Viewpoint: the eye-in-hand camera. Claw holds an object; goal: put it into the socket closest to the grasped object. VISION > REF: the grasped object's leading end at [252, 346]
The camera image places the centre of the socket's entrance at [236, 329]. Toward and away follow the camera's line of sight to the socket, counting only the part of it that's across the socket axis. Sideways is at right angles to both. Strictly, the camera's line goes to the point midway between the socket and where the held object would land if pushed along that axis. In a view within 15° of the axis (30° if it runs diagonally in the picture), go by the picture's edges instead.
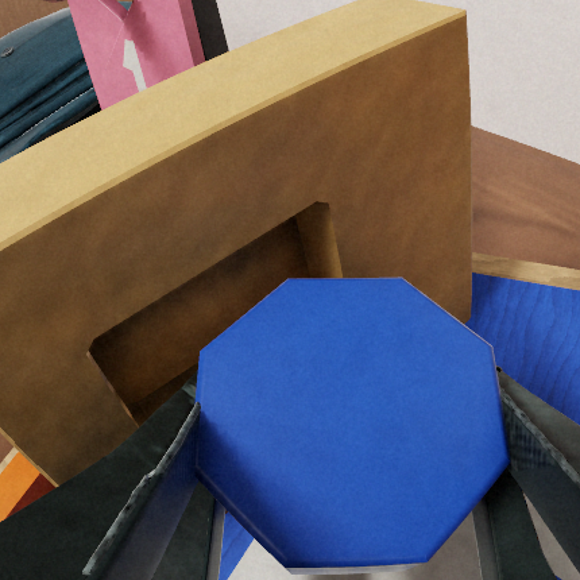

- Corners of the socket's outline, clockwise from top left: [81, 346], [327, 195], [349, 313], [154, 450]
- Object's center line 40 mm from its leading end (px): [433, 506]
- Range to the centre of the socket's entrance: 10.0 cm
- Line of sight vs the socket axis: 48°
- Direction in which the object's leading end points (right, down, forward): [-0.72, -0.55, 0.43]
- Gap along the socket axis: 5.1 mm
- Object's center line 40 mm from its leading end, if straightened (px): [421, 502]
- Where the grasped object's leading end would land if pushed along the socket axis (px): [236, 330]
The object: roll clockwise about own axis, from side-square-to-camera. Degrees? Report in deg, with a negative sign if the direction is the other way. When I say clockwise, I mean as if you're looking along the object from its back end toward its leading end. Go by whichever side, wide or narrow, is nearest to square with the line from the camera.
+14
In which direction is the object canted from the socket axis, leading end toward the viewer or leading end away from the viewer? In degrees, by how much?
Toward, 18°
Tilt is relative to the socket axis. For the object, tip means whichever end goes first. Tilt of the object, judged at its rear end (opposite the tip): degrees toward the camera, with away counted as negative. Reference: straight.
-18°
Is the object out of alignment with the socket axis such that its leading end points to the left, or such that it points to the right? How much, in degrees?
Left, 1°
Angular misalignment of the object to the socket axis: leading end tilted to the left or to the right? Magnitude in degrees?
Left, 1°
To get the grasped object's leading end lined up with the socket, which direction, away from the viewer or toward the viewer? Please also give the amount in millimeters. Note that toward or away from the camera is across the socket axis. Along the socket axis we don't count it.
Toward, 0.3 mm
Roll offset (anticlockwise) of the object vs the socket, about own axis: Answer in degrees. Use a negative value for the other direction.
+2
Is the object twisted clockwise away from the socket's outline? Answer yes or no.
No
